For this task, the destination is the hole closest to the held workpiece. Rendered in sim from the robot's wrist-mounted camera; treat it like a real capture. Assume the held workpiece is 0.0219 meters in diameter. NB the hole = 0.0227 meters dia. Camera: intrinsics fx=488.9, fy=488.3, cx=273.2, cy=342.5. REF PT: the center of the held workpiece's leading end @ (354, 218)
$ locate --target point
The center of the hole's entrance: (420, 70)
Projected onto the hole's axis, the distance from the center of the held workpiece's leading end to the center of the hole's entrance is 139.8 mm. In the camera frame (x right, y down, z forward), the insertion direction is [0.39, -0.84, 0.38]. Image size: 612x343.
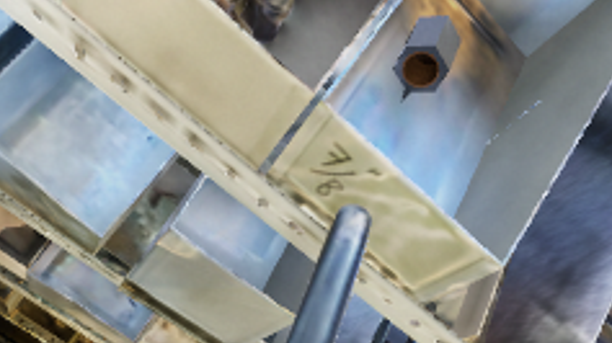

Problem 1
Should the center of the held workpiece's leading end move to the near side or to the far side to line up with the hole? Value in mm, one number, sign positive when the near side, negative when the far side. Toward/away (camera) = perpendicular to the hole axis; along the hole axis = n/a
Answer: -5.5
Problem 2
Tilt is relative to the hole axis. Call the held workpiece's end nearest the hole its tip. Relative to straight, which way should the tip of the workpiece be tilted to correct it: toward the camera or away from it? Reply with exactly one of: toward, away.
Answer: toward
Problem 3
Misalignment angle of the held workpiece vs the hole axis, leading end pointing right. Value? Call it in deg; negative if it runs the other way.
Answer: -3
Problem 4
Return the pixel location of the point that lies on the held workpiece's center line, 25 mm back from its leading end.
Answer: (343, 250)
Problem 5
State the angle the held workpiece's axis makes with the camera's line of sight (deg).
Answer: 44 deg
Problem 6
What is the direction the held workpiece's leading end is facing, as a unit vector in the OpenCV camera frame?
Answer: [0.32, -0.80, 0.50]
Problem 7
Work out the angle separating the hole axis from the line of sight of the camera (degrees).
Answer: 36 deg
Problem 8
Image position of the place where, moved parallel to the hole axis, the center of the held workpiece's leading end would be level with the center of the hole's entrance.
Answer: (422, 62)
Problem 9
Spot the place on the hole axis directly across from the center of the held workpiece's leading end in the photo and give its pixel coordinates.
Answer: (353, 224)
